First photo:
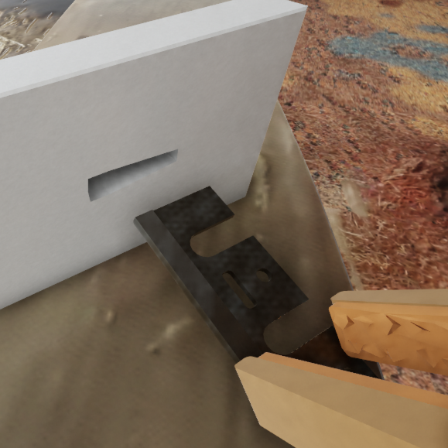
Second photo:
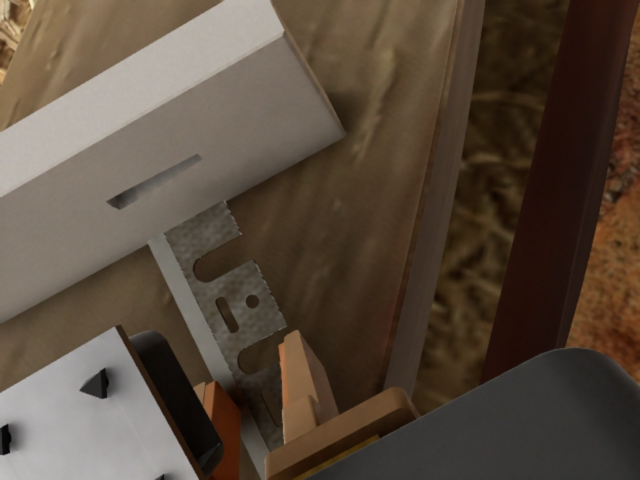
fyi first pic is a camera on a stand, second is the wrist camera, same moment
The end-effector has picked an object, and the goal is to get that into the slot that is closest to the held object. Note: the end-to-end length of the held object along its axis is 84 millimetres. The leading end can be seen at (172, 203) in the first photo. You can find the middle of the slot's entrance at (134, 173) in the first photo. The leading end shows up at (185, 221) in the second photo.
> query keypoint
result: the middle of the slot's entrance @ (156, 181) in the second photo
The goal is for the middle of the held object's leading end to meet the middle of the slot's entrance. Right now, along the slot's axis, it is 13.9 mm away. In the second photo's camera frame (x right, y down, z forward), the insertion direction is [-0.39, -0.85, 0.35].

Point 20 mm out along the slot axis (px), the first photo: (178, 213)
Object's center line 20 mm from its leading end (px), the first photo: (218, 261)
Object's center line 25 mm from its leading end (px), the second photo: (225, 302)
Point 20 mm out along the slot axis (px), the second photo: (178, 242)
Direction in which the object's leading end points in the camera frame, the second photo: [-0.46, -0.88, 0.13]
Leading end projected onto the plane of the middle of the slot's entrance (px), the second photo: (169, 179)
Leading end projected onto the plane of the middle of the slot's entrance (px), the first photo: (143, 177)
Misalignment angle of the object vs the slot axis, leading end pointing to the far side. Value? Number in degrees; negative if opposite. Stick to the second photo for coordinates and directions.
-13
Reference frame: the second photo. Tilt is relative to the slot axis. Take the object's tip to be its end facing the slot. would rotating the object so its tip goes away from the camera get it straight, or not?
yes
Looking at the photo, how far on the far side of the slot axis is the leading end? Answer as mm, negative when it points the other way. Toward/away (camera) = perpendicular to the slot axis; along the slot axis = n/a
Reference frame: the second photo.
1.5
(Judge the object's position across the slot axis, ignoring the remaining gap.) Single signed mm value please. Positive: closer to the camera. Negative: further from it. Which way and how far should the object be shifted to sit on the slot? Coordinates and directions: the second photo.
1.5
